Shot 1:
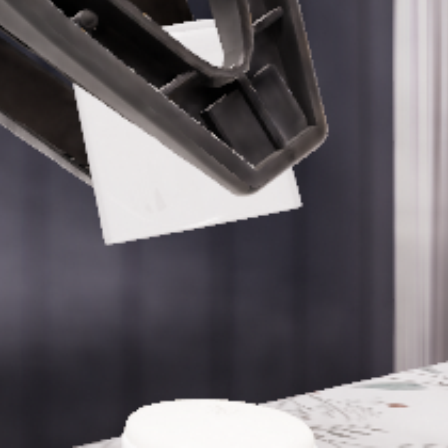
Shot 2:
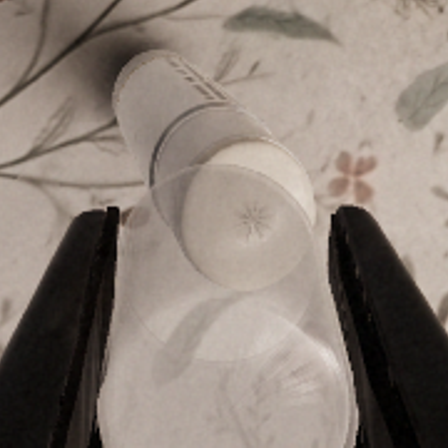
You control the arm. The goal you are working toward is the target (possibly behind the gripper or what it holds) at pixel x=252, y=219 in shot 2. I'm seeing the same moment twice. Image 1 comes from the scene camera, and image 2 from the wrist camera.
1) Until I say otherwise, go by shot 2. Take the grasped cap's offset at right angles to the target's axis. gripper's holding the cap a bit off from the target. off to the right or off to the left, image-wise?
to the left
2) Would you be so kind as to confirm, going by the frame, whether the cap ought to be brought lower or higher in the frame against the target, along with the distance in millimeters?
Lower, 2.6 mm
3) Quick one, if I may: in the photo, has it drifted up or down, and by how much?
Up, 2.6 mm
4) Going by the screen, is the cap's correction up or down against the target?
The correction is down on the screen.
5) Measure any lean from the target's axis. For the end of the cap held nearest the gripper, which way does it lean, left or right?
left
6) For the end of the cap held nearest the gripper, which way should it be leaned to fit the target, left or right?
right
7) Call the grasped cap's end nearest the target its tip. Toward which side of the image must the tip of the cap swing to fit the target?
Left
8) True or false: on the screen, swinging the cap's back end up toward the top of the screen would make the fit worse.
False
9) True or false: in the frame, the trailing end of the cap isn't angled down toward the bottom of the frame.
False
